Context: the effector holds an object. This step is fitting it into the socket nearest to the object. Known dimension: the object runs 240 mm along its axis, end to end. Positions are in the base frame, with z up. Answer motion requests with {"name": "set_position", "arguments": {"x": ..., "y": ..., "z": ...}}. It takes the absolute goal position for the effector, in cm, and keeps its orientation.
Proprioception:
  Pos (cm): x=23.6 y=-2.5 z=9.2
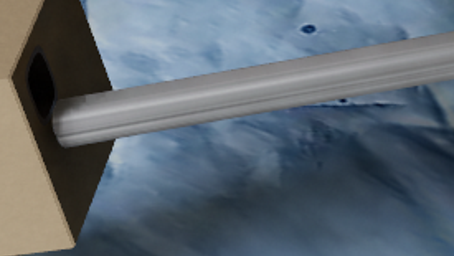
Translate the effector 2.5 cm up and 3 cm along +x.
{"name": "set_position", "arguments": {"x": 26.6, "y": -2.5, "z": 11.7}}
